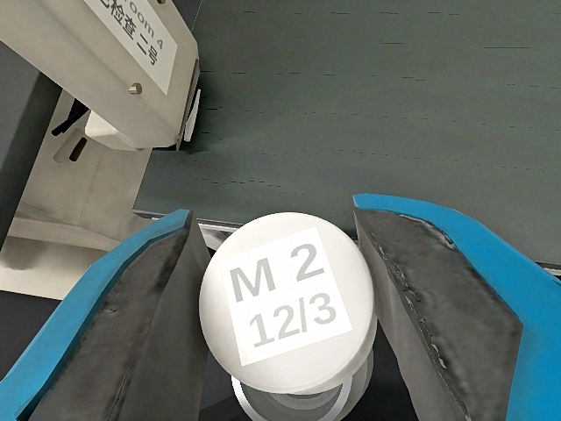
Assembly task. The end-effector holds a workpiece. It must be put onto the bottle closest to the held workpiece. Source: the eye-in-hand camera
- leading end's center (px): (302, 312)
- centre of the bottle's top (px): (289, 366)
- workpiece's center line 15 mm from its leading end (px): (291, 302)
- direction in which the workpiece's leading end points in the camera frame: [0.22, 0.42, 0.88]
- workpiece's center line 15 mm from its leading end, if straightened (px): (293, 310)
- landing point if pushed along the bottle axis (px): (303, 313)
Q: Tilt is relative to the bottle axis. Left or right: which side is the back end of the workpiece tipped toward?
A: Left
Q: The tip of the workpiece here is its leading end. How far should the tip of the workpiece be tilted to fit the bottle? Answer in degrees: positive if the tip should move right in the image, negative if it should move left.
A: -2.1°
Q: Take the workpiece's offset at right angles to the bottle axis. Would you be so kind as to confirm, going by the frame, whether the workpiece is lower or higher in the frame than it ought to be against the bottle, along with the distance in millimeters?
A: Higher, 14.5 mm
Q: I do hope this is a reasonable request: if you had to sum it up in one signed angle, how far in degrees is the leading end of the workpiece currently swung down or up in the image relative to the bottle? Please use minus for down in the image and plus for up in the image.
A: -6.9°
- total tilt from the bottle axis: 7.2 degrees
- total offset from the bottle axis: 15.1 mm
